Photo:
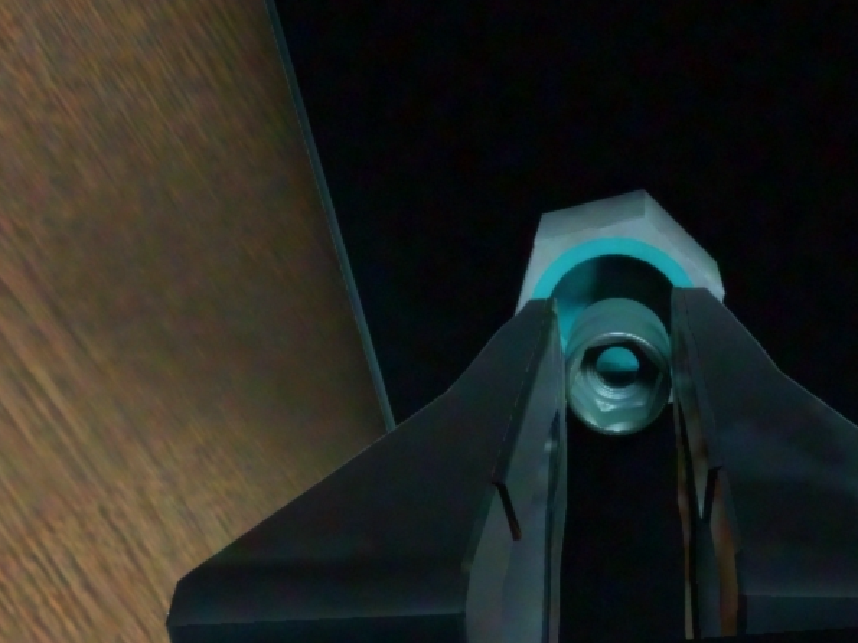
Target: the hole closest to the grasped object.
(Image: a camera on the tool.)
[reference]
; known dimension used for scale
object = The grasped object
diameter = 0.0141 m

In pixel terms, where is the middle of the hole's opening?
[614, 321]
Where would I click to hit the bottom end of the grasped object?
[617, 347]
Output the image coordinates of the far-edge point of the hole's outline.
[613, 388]
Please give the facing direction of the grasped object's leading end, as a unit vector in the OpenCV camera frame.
[0.02, -0.19, 0.98]
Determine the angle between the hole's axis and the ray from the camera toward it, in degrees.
16.4°
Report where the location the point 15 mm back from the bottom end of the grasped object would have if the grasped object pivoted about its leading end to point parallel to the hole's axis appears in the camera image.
[616, 383]
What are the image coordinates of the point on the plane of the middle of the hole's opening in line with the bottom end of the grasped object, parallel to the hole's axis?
[617, 344]
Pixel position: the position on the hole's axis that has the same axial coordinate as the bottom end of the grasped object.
[614, 324]
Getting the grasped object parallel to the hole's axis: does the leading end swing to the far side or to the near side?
near side
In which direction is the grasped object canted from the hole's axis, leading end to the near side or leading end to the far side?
far side
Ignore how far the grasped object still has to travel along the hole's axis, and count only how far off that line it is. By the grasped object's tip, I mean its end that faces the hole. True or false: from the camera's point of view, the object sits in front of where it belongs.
False
